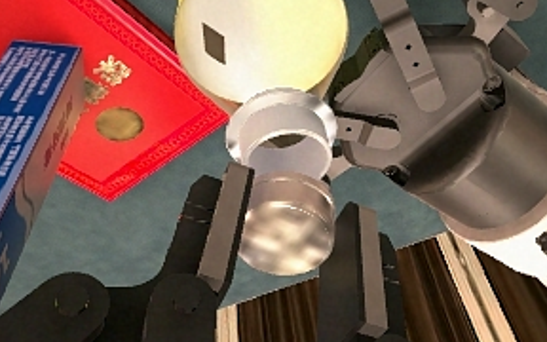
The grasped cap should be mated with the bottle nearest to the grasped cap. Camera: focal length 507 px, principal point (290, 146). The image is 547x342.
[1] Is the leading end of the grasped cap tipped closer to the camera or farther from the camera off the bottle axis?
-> Farther
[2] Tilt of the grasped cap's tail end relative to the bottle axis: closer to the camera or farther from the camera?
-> Closer
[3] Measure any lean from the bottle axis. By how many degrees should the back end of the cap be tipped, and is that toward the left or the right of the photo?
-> 9°, toward the right.
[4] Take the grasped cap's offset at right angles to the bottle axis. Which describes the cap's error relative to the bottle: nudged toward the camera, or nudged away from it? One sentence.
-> It's nudged away from the camera.
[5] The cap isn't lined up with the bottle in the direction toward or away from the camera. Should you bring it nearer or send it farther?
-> Nearer
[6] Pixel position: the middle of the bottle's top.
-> (287, 163)
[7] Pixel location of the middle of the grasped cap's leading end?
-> (285, 209)
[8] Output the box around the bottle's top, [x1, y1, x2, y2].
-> [241, 129, 332, 194]
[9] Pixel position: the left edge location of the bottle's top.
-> (241, 172)
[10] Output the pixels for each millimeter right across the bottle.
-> 3.7
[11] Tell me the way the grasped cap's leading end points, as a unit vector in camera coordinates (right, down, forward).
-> [0.04, -0.57, 0.82]
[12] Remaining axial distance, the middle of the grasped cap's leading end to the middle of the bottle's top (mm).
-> 5.4 mm
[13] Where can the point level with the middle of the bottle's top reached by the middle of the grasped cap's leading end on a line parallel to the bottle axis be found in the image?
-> (282, 195)
